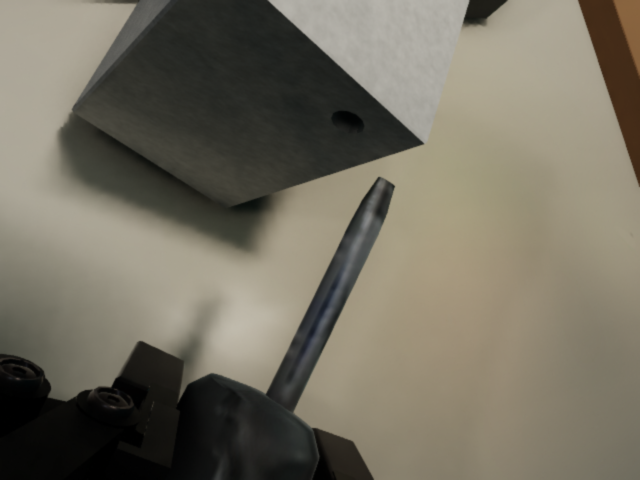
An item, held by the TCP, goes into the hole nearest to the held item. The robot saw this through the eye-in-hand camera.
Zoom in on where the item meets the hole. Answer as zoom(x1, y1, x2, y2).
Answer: zoom(290, 30, 620, 360)
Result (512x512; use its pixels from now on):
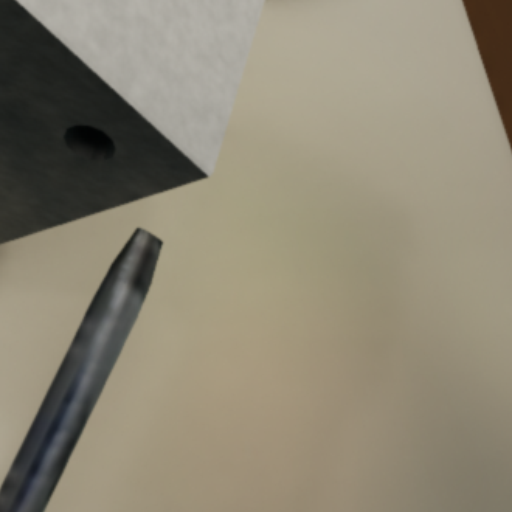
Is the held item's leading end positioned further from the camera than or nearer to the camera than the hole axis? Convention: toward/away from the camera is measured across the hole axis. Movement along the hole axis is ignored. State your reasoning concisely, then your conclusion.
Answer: Leading end at (150, 235), hole at (89, 143)
Gap along the axis ≈ 11.2 mm
Pushed straight in, it lands at (176, 153)
Its miss has a component of 18.9 px nearer to the camera
Scale that way ≈ 5.15 px/mm
Offset = 18.9 / 5.15 = 3.7 mm
Final answer: nearer
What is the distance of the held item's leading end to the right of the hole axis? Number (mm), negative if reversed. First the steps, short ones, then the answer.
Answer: Leading end at (150, 235), hole at (89, 143)
Gap along the axis ≈ 11.2 mm
Pushed straight in, it lands at (176, 153)
Its miss has a component of 85.6 px to the right
Scale that way ≈ 8.7 px/mm
Offset = 85.6 / 8.7 = 9.8 mm
Final answer: +9.8
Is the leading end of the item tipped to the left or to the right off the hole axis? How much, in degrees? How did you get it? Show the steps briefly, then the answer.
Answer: Leading end at (150, 235)
20 mm back along its center line: (68, 401)
If it were straight, that would be at (96, 403)
The difference has a component of 25.3 px to the left
At about 9.88 px/mm, that's 25.3 / 9.88 = 2.6 mm
Its rear end leans asin(2.6 / 20) = 7° that way, so its leading end points to the right
Final answer: right, 7°
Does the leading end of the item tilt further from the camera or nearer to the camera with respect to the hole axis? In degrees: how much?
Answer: nearer, 12°
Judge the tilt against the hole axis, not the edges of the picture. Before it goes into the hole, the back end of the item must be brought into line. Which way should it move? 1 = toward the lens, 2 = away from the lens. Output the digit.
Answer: 1
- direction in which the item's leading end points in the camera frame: [0.45, -0.88, 0.17]
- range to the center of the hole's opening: 10.2 cm
